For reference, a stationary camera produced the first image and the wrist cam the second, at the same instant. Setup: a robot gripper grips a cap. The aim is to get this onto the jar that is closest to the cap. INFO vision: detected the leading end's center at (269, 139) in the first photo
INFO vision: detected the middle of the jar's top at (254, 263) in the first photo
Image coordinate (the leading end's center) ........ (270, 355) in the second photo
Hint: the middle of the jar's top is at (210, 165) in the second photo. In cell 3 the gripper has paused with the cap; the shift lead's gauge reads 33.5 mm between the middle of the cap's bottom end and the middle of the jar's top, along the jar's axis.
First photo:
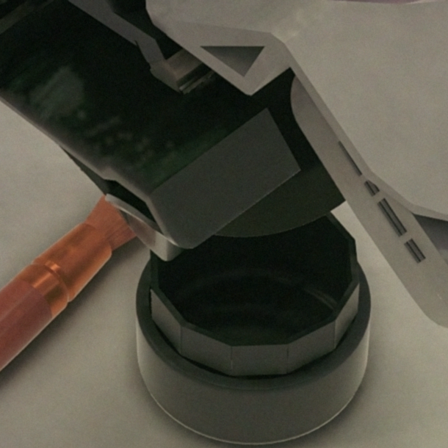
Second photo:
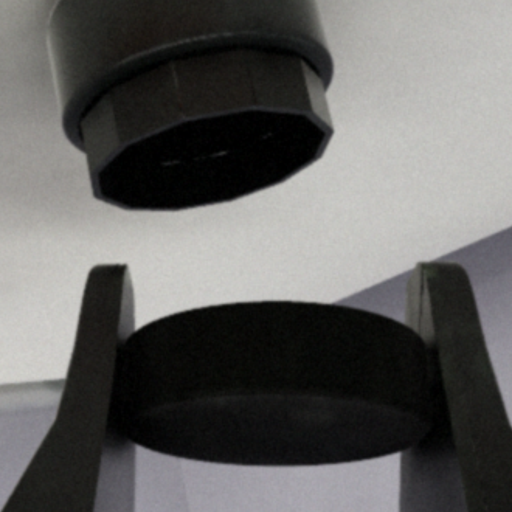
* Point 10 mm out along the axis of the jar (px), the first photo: (254, 230)
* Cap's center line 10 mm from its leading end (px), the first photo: (255, 103)
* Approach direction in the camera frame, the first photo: [-0.05, 0.65, 0.76]
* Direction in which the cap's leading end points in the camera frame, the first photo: [0.22, 0.64, 0.74]
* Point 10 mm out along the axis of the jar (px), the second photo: (221, 221)
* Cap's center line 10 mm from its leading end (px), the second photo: (271, 416)
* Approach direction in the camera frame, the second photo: [-0.18, -0.96, 0.20]
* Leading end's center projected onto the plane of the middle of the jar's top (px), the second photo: (228, 161)
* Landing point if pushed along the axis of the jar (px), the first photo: (266, 256)

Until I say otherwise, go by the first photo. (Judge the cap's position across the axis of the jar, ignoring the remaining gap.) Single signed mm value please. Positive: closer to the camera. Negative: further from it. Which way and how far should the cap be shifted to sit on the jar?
2.0

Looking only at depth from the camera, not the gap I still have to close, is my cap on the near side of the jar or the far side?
It's on the far side.
